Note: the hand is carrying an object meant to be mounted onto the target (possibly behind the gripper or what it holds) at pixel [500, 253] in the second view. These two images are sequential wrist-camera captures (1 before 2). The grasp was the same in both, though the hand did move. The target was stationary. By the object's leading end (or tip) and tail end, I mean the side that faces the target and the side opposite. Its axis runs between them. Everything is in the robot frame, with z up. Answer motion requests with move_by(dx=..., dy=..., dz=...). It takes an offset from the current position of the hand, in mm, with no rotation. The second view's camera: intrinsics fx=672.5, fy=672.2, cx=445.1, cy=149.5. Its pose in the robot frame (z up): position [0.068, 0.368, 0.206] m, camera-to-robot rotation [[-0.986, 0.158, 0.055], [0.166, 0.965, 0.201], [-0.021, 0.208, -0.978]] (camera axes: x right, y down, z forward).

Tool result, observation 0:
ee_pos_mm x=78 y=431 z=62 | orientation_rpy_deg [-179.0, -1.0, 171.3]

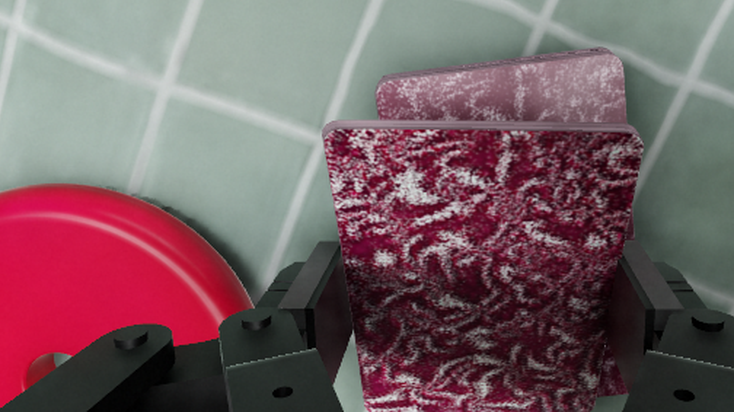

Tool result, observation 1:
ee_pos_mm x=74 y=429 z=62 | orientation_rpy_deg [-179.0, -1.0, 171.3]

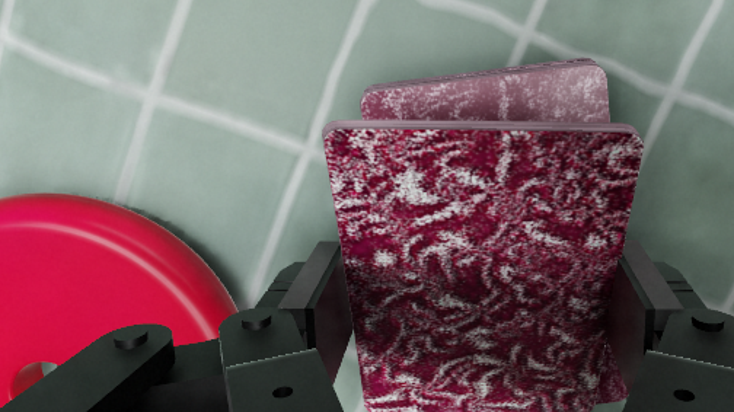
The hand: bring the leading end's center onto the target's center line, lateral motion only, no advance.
move_by(dx=-6, dy=1, dz=0)
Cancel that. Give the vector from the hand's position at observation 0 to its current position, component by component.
x=-4 y=-2 z=0
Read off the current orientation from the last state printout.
[-179.0, -1.0, 171.3]
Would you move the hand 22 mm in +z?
move_by(dx=0, dy=0, dz=22)
